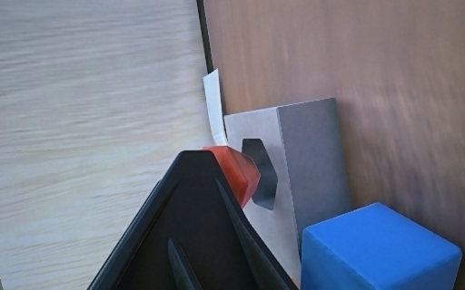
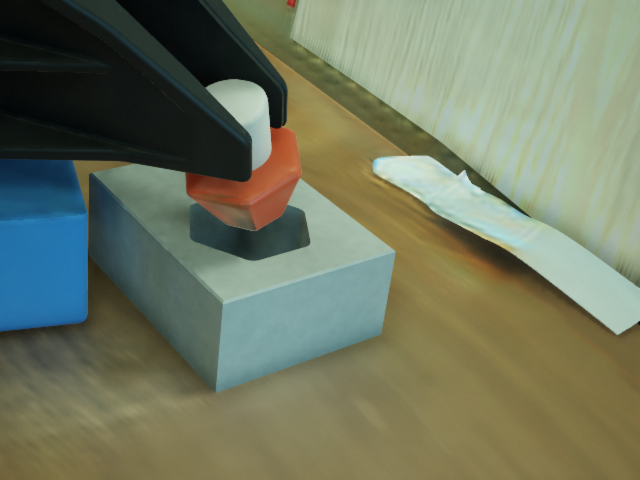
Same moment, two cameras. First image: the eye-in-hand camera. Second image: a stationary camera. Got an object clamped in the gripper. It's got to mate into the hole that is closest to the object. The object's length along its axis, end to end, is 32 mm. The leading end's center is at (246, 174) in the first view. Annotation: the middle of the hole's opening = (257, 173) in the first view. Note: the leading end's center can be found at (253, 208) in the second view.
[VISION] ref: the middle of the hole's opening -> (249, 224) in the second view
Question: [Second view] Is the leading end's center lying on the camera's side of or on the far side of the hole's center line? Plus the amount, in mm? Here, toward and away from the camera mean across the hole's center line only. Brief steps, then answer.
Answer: The second view: leading end at (253, 208), hole at (249, 224)
The first view: leading end at (246, 174), hole at (257, 173)
Let g be the gap along the axis, d the offset away from the second view's camera, and s the offset to the right in the second view
s ≈ 0.6 mm
In the second view it looks 3.8 mm out along the axis: 0.86 g + 0.51 d = 3.8
In the first view it looks -0.6 mm across the axis (down is positive): 0.67 d - 0.74 s = -0.6
Solving: g = 4.6 mm, d = -0.2 mm
So: 0.2 mm to the camera's side
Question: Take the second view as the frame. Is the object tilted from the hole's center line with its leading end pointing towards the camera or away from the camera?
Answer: Away
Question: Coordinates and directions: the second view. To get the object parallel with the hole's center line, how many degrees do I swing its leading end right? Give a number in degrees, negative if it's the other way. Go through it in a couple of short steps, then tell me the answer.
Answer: Leading end at (253, 208)
30 mm back along its center line: (229, 110)
If it were straight, that would be at (264, 90)
The difference has a component of 33.0 px left
At about 4.62 px/mm, that's 33.0 / 4.62 = 7.1 mm
Its rear end leans asin(7.1 / 30) = 14° that way, so its leading end points right
So: -14
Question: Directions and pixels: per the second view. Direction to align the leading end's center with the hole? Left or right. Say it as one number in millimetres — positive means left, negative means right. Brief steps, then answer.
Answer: Leading end at (253, 208), hole at (249, 224)
Gap along the axis ≈ 4.6 mm
Pushed straight in, it lands at (251, 225)
Its miss has a component of 2.7 px right
Scale that way ≈ 4.24 px/mm
Offset = 2.7 / 4.24 = 0.6 mm
So: 0.6
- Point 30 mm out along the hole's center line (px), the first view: (184, 191)
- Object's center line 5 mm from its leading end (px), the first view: (237, 176)
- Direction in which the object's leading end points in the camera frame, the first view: [0.72, -0.12, 0.68]
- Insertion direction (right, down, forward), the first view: [0.90, -0.19, 0.38]
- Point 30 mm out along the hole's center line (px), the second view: (259, 108)
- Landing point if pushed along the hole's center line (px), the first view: (256, 171)
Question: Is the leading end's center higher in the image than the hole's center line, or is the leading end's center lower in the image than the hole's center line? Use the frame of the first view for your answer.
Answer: Higher
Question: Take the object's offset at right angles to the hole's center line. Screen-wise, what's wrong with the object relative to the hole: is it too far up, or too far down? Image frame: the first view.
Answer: It's too far up on the screen.
